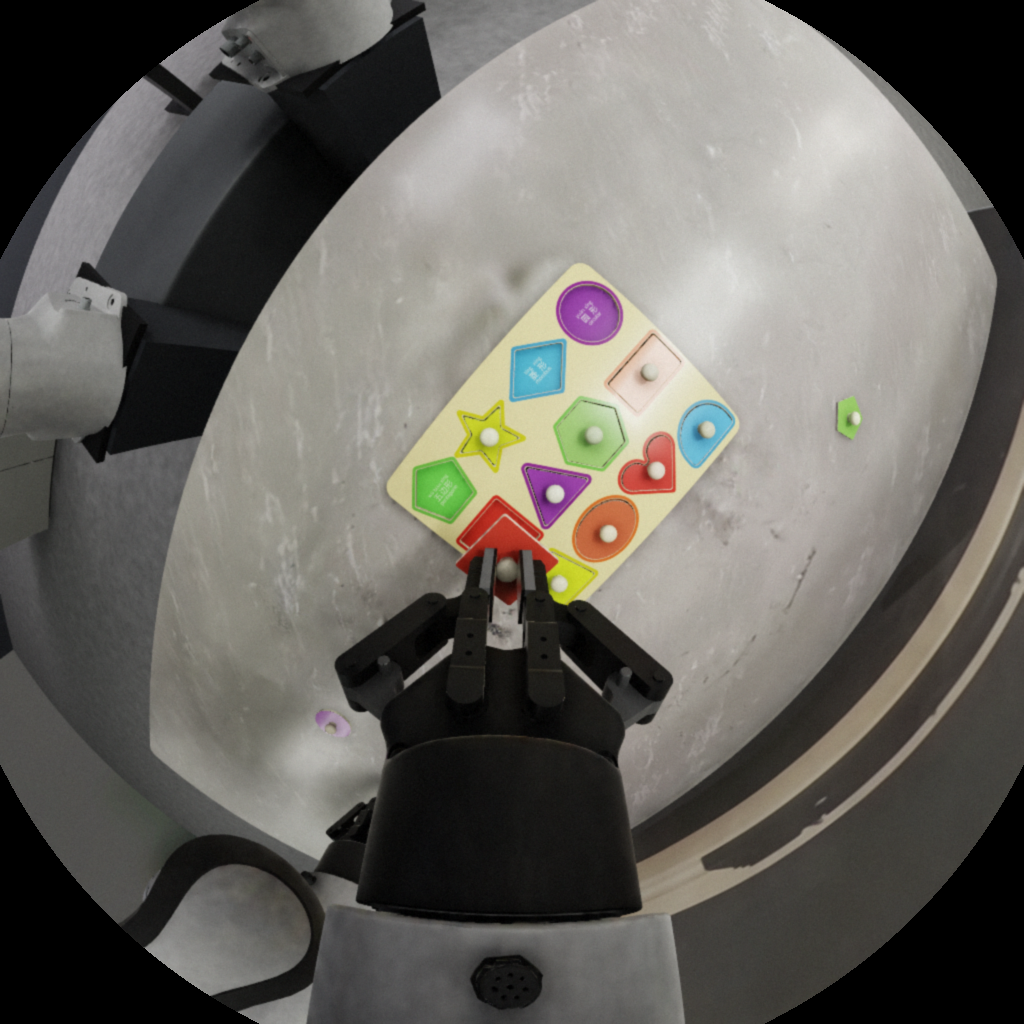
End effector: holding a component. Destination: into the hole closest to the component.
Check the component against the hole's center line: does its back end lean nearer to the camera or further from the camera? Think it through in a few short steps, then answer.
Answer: Leading end at [507, 560]
10 mm back along its center line: [506, 569]
If it were straight, that would be at [507, 567]
The difference has a component of 2.1 px further from the camera
At about 1.67 px/mm, that's 2.1 / 1.67 = 1.3 mm
Its back end leans asin(1.3 / 10) = 7° that way, so its leading end points nearer to the camera
Answer: further

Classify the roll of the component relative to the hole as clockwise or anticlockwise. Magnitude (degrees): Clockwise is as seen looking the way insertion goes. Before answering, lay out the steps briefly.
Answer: Across its leading end, its midline runs from [479, 538] to [533, 581]
Matched to the hole, that would run from [477, 539] to [534, 581]
So it's rolled about 2° clockwise
Answer: clockwise, 2 degrees

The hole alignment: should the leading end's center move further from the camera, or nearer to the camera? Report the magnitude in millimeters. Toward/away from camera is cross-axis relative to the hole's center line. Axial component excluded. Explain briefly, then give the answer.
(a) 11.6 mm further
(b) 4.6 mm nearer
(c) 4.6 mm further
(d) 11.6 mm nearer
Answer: Leading end at [507, 560], hole at [499, 538]
Gap along the axis ≈ 71.3 mm
Pushed straight in, it lands at [506, 523]
Its miss has a component of 14.7 px nearer to the camera
Scale that way ≈ 1.27 px/mm
Offset = 14.7 / 1.27 = 11.6 mm
Answer: a

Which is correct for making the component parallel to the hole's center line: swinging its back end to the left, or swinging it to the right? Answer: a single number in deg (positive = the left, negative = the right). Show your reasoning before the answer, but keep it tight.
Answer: Leading end at [507, 560]
10 mm back along its center line: [506, 569]
If it were straight, that would be at [507, 567]
The difference has a component of 0.2 px to the left
At about 1.83 px/mm, that's 0.2 / 1.83 = 0.1 mm
Its back end leans asin(0.1 / 10) = 1° that way, so its leading end points to the right
Answer: -1

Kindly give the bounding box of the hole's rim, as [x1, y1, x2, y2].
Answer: [459, 498, 540, 575]
